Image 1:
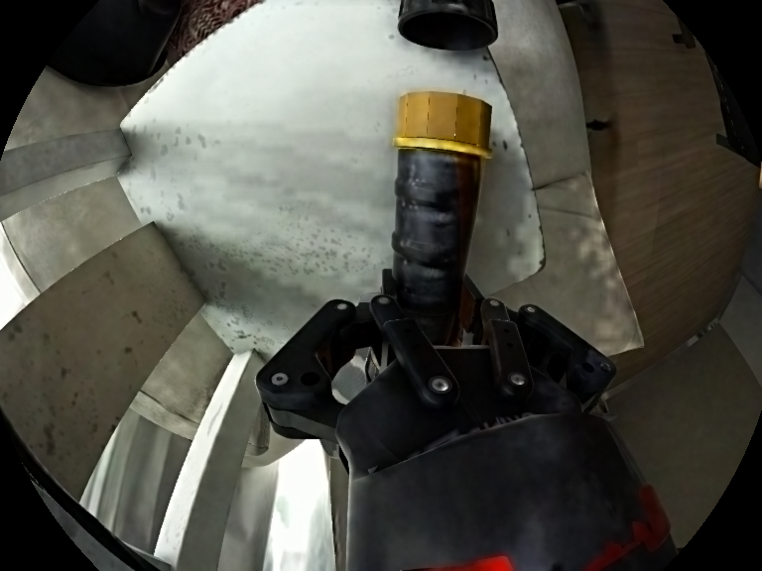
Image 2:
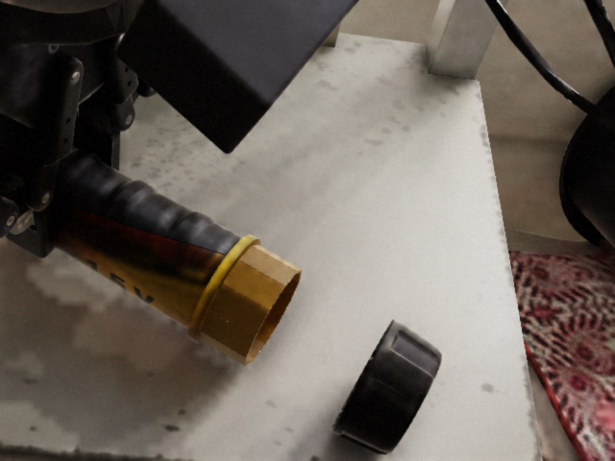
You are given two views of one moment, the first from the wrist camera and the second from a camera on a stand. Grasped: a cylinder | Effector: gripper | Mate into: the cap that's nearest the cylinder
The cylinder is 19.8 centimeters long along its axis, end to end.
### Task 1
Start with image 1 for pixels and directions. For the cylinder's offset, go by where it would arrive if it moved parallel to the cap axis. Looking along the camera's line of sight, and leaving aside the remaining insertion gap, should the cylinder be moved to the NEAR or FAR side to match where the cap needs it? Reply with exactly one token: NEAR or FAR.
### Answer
FAR
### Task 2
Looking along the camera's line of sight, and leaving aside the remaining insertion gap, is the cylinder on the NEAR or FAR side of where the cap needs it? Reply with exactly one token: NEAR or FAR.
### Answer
NEAR
